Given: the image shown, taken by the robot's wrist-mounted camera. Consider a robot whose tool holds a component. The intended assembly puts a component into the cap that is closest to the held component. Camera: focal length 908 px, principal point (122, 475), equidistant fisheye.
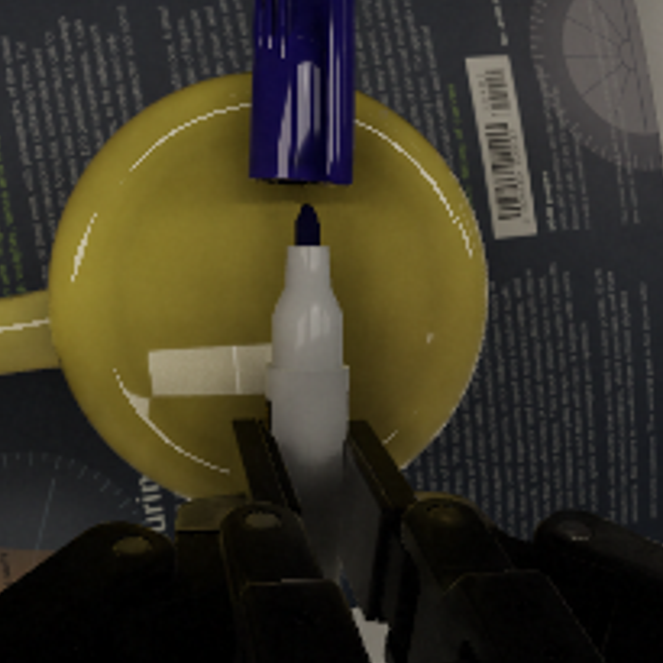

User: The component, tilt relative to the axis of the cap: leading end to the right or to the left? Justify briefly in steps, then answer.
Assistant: Leading end at (307, 203)
50 mm back along its center line: (304, 483)
If it were straight, that would be at (289, 482)
The difference has a component of 14.9 px to the right
At about 5.48 px/mm, that's 14.9 / 5.48 = 2.7 mm
Its back end leans asin(2.7 / 50) = 3° that way, so its leading end points to the left
Answer: Left
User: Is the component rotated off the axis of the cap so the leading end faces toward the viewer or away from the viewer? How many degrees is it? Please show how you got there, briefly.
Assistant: If it were straight, the component would be seen about 88° from end-on
It's seen about 87° from end-on
Its back end leans 88 - 87 = 1° toward the viewer, so its leading end points away from the viewer
Answer: 1 degree away
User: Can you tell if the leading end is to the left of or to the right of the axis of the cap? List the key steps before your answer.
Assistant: Leading end at (307, 203), cap at (291, 182)
Gap along the axis ≈ 3.7 mm
Pushed straight in, it lands at (308, 182)
Its miss has a component of 16.3 px to the right
Scale that way ≈ 5.72 px/mm
Offset = 16.3 / 5.72 = 2.8 mm
Answer: Right
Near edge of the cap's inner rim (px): (291, 180)
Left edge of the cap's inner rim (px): (254, 180)
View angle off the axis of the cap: 86 degrees
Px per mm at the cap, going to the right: 5.7
